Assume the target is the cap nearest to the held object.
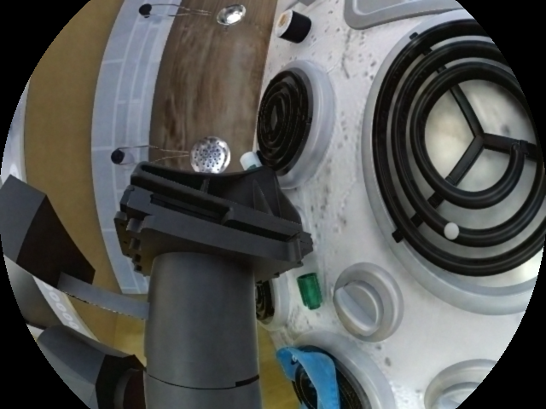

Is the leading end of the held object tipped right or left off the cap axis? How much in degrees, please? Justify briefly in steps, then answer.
Leading end at [301, 266]
50 mm back along its center line: [275, 212]
If it were straight, that would be at [285, 205]
The difference has a component of 12.5 px left
At about 1.22 px/mm, that's 12.5 / 1.22 = 10.2 mm
Its rear end leans asin(10.2 / 50) = 12° that way, so its leading end points right
Final answer: Right, 12 degrees
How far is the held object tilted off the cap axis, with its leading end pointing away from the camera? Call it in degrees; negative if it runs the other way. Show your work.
If it were straight, the held object would be seen about 82° from end-on
It's seen about 90° from end-on
Its rear end leans 90 - 82 = 8° away from the camera, so its leading end points toward the camera
Final answer: -8
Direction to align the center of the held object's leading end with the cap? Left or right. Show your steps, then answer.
Leading end at [301, 266], cap at [306, 275]
Gap along the axis ≈ 7.8 mm
Pushed straight in, it lands at [304, 275]
Its miss has a component of 2.4 px left
Scale that way ≈ 1.3 px/mm
Offset = 2.4 / 1.3 = 1.8 mm
Final answer: Right
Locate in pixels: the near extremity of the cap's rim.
[307, 277]
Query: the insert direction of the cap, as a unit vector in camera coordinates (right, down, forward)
[0.24, 0.95, -0.21]
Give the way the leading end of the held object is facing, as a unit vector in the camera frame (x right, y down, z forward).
[0.41, 0.84, -0.36]
